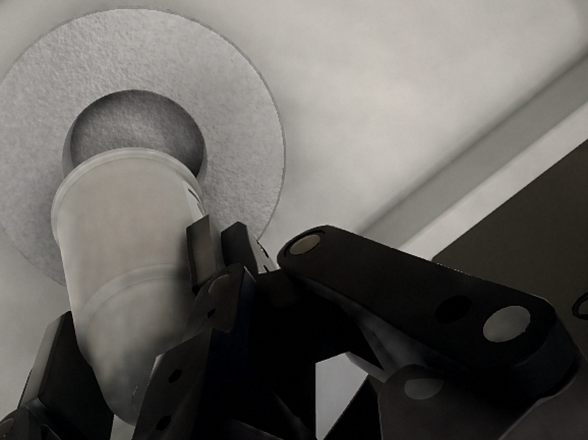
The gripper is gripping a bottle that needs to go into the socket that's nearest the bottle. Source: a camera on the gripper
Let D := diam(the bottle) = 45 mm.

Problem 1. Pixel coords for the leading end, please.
[128, 213]
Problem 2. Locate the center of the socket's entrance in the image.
[135, 161]
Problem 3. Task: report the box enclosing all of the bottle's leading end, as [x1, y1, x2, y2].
[51, 146, 202, 273]
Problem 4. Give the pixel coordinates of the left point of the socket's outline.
[62, 162]
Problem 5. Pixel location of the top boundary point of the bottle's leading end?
[129, 146]
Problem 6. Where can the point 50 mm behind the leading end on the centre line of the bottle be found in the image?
[153, 329]
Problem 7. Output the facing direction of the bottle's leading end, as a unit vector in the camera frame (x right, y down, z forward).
[-0.20, -0.50, 0.84]
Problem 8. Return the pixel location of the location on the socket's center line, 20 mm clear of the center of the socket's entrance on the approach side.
[132, 176]
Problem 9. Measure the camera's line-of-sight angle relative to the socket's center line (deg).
12.5 deg
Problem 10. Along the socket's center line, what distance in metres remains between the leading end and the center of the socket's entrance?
Can't tell exactly when looking along the axis: probably 0.019 to 0.043 m. A look from the side would help.
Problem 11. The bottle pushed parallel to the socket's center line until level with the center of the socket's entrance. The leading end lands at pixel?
[131, 194]
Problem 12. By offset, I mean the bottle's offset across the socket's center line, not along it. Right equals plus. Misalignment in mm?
-1 mm
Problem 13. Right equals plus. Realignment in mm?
1 mm
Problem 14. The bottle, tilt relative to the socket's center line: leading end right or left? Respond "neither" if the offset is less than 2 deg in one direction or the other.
Left
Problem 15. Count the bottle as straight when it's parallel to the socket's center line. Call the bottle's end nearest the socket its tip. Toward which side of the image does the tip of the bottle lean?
Left
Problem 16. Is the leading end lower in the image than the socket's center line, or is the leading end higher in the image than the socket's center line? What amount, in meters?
Lower, 0.011 m
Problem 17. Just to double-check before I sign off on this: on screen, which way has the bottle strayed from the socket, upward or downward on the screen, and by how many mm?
Downward, 11 mm
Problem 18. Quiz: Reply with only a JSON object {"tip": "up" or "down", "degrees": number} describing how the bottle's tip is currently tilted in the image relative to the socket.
{"tip": "up", "degrees": 17.2}
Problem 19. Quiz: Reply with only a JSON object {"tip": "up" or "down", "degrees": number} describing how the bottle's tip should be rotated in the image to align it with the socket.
{"tip": "down", "degrees": 17.2}
